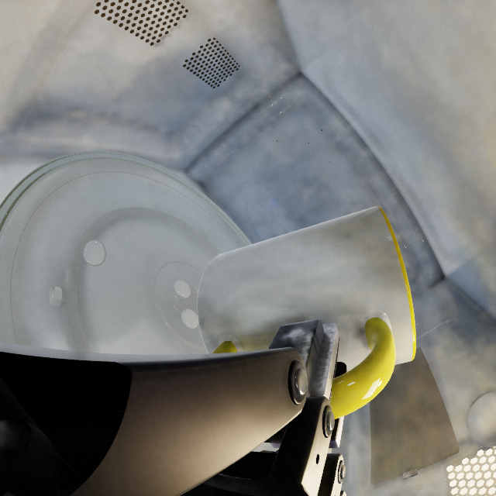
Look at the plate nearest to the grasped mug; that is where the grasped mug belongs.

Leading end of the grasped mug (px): (237, 316)
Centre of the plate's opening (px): (203, 297)
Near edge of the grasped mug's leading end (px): (201, 343)
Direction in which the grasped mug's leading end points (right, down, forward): [-0.86, 0.26, 0.43]
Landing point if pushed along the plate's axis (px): (218, 327)
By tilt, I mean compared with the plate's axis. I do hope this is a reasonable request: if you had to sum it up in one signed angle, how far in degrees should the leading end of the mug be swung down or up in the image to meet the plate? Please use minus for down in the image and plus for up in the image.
-17.6°
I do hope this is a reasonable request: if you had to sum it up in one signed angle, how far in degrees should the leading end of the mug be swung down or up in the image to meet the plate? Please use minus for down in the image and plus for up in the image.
-17.6°
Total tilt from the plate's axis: 17.7°
